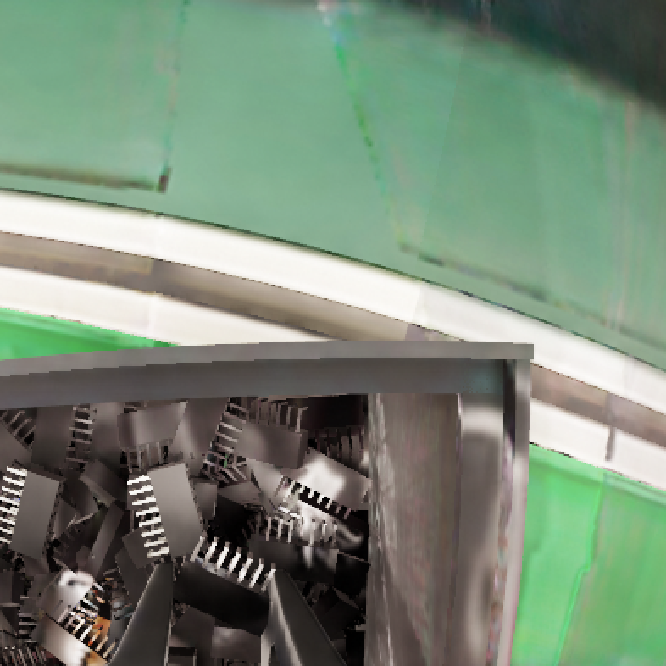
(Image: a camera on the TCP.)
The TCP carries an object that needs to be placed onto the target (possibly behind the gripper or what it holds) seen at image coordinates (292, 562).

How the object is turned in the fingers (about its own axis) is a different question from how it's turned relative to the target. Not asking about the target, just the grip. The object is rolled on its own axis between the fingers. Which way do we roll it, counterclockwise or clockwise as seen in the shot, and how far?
Counterclockwise, 20°
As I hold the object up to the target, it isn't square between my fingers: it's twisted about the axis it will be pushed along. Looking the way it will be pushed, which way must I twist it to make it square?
Counterclockwise
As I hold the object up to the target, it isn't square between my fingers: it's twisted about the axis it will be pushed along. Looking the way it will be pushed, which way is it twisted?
Clockwise
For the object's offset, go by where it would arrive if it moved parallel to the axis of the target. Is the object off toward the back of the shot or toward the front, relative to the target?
Toward the front
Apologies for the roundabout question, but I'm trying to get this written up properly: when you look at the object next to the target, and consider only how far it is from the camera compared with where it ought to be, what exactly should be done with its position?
Move it farther from the camera
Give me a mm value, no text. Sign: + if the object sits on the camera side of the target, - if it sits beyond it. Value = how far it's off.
1.9
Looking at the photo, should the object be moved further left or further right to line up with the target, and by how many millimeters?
Further right, 13.2 mm
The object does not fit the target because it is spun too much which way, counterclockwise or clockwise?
clockwise
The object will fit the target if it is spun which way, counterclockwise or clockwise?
counterclockwise
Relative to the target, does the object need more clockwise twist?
No.
